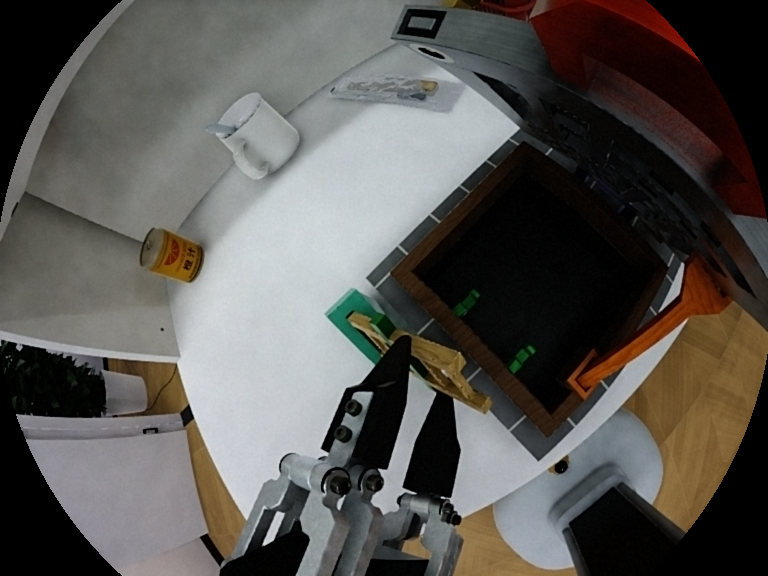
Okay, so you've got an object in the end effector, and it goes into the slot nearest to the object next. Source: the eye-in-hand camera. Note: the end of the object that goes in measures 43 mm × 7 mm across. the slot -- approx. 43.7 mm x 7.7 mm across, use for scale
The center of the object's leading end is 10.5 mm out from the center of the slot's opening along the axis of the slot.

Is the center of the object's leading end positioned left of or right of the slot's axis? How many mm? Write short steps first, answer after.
Leading end at (370, 336), slot at (369, 334)
Gap along the axis ≈ 10.5 mm
Pushed straight in, it lands at (365, 333)
Its miss has a component of 4.0 px left
Scale that way ≈ 1.35 px/mm
Offset = 4.0 / 1.35 = 3.0 mm
Answer: 3.0 mm left
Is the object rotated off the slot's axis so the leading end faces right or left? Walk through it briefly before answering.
Leading end at (370, 336)
50 mm back along its center line: (416, 360)
If it were straight, that would be at (400, 359)
The difference has a component of 16.8 px right
At about 1.79 px/mm, that's 16.8 / 1.79 = 9.4 mm
Its rear end leans asin(9.4 / 50) = 11° that way, so its leading end points left
Answer: Left
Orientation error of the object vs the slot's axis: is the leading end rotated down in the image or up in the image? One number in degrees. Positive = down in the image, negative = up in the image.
-2
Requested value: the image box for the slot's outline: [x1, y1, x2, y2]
[345, 309, 392, 358]
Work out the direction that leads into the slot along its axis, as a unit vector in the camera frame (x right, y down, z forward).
[-0.35, -0.06, 0.94]
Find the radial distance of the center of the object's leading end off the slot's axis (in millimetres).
3.3
